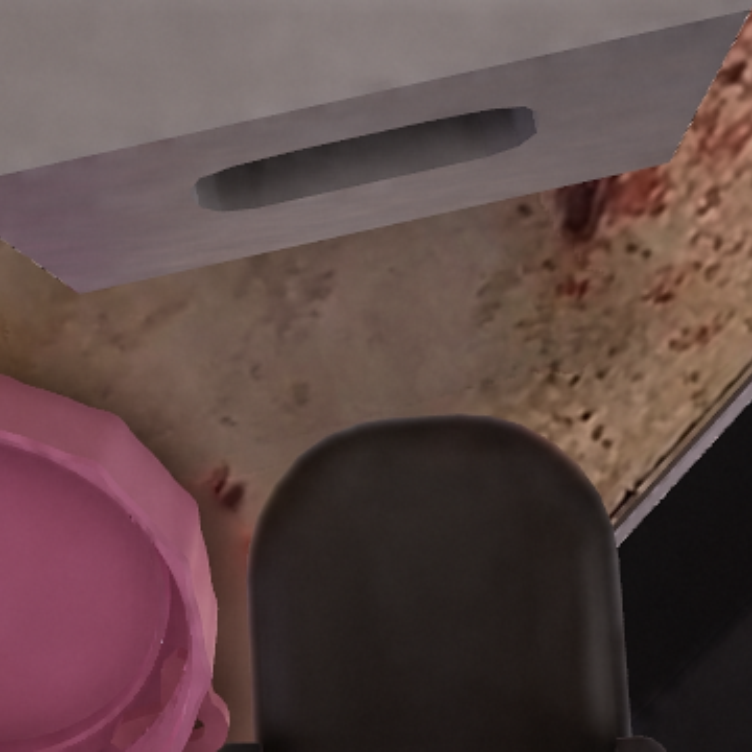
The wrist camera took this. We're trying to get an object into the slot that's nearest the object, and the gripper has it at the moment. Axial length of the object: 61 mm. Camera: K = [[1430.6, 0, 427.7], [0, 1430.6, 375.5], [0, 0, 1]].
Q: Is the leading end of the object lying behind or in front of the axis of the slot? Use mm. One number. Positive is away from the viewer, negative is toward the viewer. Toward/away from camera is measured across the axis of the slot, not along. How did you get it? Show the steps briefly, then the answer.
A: Leading end at [423, 418], slot at [366, 160]
Gap along the axis ≈ 24.4 mm
Pushed straight in, it lands at [358, 128]
Its miss has a component of 33.5 px toward the viewer
Scale that way ≈ 3.48 px/mm
Offset = 33.5 / 3.48 = 9.6 mm
So: -9.6

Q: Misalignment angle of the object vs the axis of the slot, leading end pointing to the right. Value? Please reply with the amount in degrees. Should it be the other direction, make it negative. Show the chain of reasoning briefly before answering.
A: Leading end at [423, 418]
20 mm back along its center line: [438, 675]
If it were straight, that would be at [479, 669]
The difference has a component of 41.0 px to the left
At about 12.9 px/mm, that's 41.0 / 12.9 = 3.2 mm
Its rear end leans asin(3.2 / 20) = 9° that way, so its leading end points to the right
So: 9
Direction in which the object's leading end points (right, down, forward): [-0.06, -0.99, 0.12]
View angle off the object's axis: 85 deg
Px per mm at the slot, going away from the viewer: 3.2
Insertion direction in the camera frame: [-0.22, -0.97, 0.13]
